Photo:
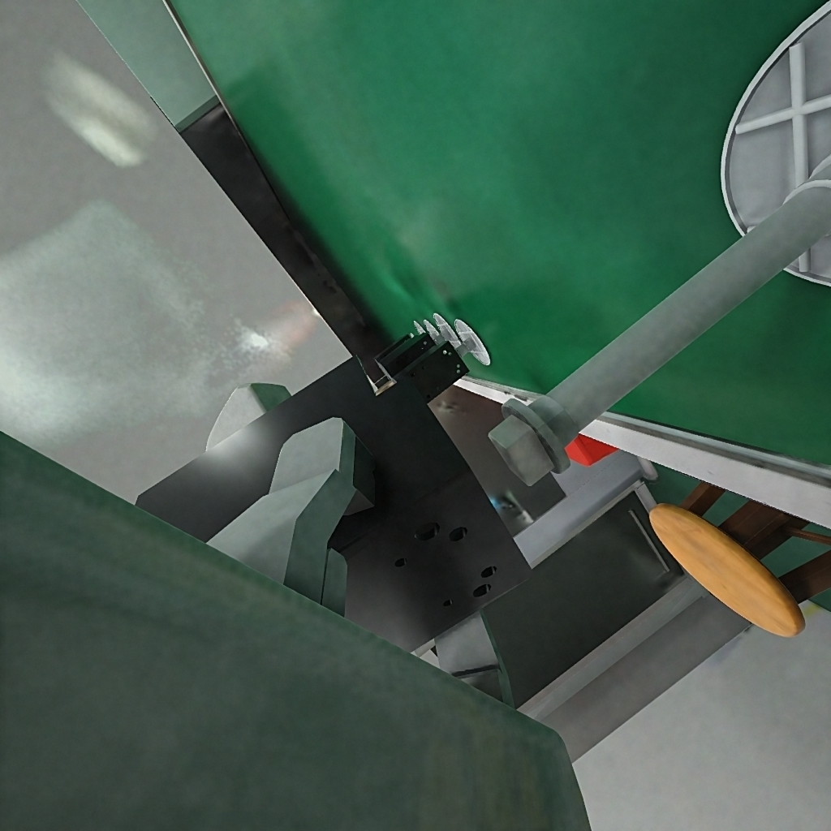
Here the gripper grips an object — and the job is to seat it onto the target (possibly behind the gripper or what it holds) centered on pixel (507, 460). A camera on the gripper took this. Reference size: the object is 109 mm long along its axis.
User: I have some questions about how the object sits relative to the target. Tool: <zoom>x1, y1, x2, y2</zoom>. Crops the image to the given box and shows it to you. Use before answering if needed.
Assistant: <zoom>280, 330, 620, 670</zoom>
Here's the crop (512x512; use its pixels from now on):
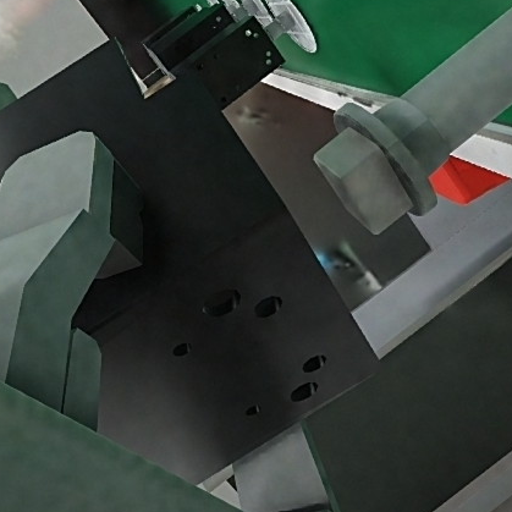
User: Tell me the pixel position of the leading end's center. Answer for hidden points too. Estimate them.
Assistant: (291, 223)
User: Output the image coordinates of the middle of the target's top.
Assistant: (343, 196)
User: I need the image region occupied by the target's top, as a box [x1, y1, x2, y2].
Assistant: [309, 153, 377, 240]
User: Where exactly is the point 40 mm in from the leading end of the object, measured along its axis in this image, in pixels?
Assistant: (128, 327)
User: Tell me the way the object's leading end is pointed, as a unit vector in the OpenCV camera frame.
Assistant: [0.84, -0.54, -0.02]
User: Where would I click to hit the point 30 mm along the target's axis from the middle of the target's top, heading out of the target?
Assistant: (230, 282)
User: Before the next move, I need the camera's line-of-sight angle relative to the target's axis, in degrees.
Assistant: 83°
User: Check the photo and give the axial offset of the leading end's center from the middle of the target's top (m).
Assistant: 0.0122 m
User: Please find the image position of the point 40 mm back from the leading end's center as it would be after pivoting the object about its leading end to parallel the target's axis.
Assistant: (136, 342)
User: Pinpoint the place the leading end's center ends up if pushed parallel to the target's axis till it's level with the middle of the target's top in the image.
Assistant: (339, 187)
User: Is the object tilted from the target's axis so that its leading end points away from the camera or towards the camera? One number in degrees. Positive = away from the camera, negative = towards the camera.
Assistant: 0
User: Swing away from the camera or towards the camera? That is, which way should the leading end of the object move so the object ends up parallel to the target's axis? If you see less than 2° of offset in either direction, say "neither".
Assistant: neither
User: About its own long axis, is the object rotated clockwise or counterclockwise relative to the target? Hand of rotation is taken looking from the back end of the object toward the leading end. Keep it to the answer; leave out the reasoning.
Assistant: Clockwise
